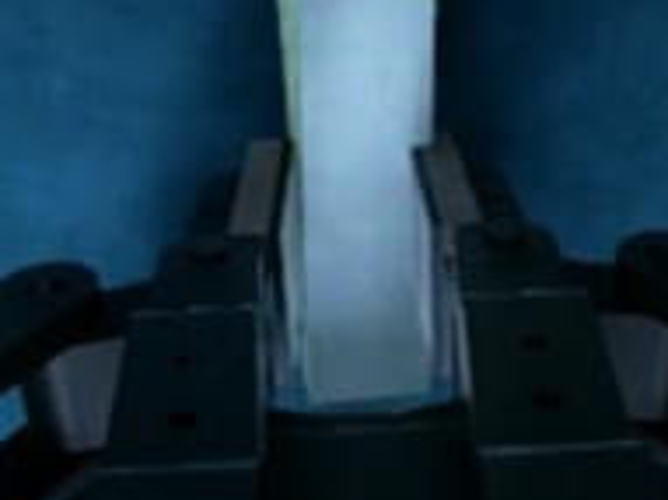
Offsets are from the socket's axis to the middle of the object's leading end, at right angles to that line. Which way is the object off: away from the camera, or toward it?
away
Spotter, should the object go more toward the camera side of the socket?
Yes
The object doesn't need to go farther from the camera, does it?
No, it doesn't.
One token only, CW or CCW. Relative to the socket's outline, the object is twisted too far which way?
CCW
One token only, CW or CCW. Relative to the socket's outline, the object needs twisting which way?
CW
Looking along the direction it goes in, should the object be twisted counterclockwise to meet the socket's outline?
No.
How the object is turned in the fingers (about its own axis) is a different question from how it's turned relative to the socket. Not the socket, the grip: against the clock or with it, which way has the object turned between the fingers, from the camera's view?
against
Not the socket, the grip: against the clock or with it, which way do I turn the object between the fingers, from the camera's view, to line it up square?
with
